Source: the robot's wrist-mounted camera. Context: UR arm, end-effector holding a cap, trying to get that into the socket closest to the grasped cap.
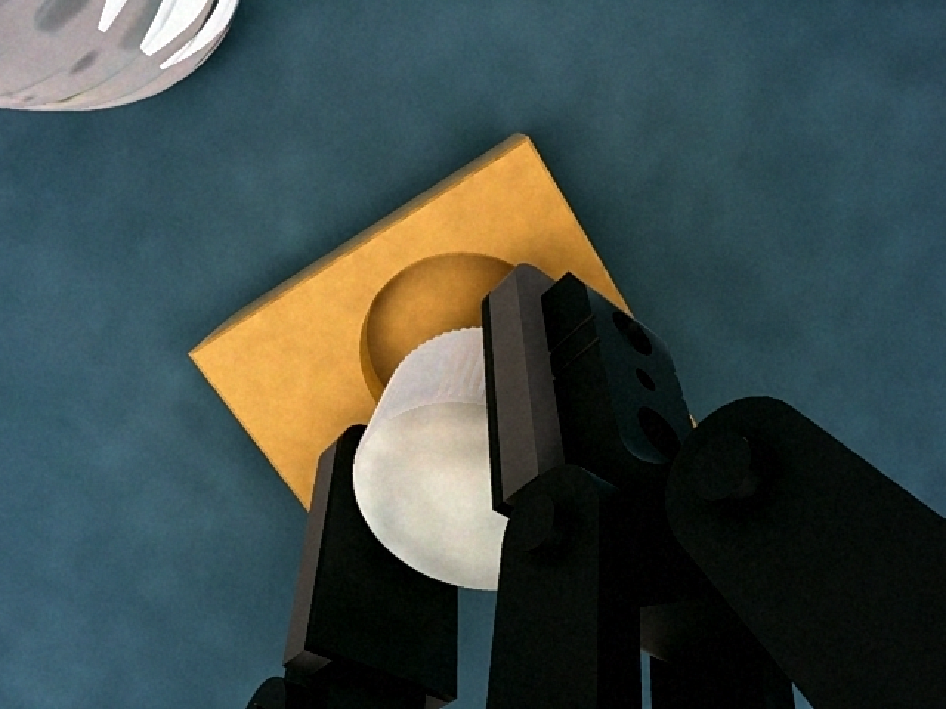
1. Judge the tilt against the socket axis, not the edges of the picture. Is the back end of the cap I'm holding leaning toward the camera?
No.
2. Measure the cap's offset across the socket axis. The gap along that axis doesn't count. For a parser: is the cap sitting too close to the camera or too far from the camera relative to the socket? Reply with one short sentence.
It is too far from the camera.
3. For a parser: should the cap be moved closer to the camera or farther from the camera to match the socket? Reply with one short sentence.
It should be moved closer to the camera.
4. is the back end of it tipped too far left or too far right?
left
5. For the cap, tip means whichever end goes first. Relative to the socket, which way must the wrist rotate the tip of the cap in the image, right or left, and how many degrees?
Left, 12.0 degrees
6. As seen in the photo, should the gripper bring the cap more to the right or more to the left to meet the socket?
It should bring it more to the left.
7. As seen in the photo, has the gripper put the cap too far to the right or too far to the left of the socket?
It has put it too far to the right.
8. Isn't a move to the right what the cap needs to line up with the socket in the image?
No
